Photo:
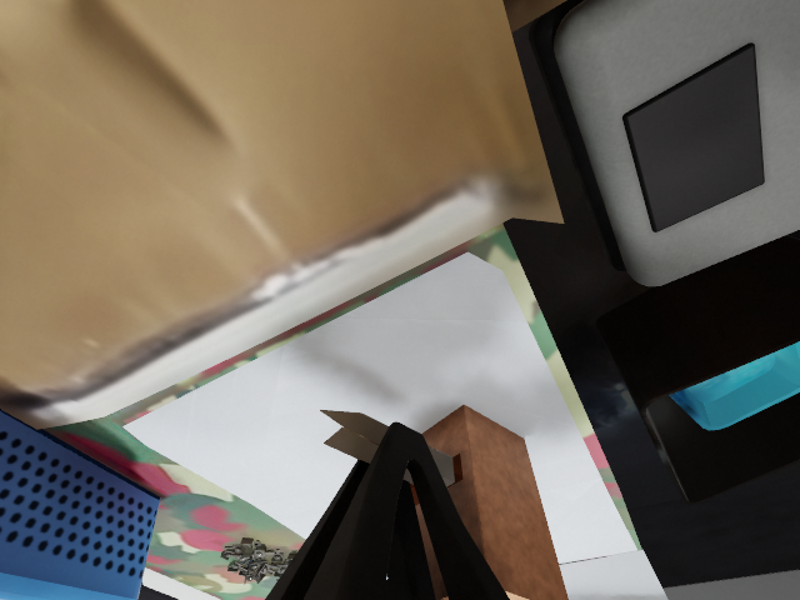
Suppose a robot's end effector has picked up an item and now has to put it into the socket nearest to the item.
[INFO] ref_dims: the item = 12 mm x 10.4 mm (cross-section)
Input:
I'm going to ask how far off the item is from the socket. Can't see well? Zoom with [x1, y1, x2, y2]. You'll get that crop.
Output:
[360, 410, 510, 560]
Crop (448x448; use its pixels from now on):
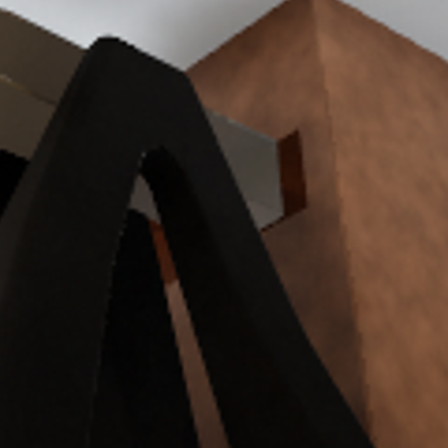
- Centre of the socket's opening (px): (271, 185)
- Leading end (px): (250, 196)
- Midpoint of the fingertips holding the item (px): (108, 79)
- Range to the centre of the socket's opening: 17.2 cm
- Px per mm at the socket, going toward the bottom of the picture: 7.6
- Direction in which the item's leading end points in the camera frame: [0.79, 0.51, 0.35]

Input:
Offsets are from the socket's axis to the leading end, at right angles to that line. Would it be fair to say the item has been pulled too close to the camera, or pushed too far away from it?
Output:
pulled

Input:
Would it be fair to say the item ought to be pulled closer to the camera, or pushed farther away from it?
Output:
pushed

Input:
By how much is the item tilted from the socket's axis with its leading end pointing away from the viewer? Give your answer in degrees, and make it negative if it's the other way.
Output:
0.1

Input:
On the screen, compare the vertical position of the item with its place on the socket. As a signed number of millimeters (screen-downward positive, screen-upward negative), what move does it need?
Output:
-2.4 mm

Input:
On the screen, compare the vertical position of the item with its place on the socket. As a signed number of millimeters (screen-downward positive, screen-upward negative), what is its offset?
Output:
+2.4 mm

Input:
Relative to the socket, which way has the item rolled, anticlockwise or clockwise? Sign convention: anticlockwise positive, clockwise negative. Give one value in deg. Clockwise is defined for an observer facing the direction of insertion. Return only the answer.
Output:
0.2
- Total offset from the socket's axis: 5.5 mm
